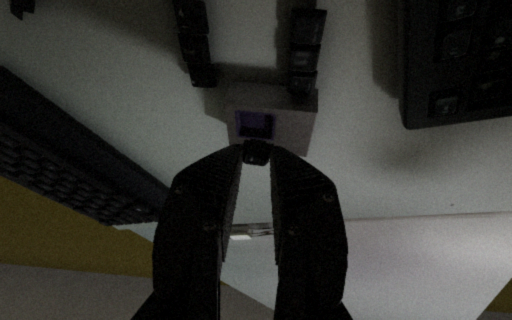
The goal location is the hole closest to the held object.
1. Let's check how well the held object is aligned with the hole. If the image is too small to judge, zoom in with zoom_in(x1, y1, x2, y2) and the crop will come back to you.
zoom_in(200, 60, 310, 170)
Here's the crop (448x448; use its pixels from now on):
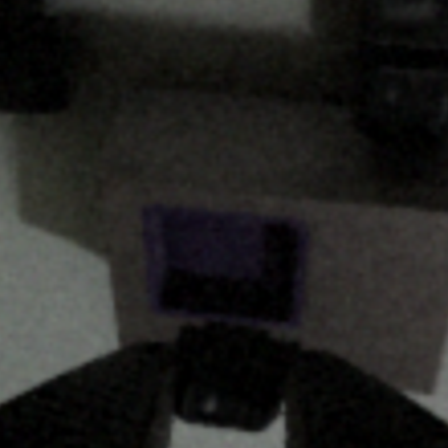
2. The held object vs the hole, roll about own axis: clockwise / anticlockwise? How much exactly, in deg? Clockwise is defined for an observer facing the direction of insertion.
Clockwise, 10°
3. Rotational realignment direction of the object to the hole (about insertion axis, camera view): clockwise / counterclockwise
counterclockwise
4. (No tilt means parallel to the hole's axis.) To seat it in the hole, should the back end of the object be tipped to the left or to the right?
left
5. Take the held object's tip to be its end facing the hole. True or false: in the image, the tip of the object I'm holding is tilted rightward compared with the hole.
False
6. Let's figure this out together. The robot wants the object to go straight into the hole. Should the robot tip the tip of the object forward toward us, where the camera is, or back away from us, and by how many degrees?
Forward toward us, 5 degrees.
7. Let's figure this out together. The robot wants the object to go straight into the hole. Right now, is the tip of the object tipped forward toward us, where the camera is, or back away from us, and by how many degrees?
Back away from us, 5 degrees.
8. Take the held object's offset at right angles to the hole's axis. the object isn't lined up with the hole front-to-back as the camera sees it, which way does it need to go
back, away from the camera
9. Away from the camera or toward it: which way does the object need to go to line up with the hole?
away
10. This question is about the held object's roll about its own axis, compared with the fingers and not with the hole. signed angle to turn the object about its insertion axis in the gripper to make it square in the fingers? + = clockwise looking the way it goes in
-9°
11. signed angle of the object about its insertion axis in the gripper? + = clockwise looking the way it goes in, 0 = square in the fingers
+9°
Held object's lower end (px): (232, 347)
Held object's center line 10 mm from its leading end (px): (229, 398)
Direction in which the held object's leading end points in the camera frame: [0.03, -0.77, 0.64]
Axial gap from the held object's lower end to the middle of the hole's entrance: 22.3 mm
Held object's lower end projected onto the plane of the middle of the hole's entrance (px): (251, 241)
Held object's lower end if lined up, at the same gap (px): (204, 374)
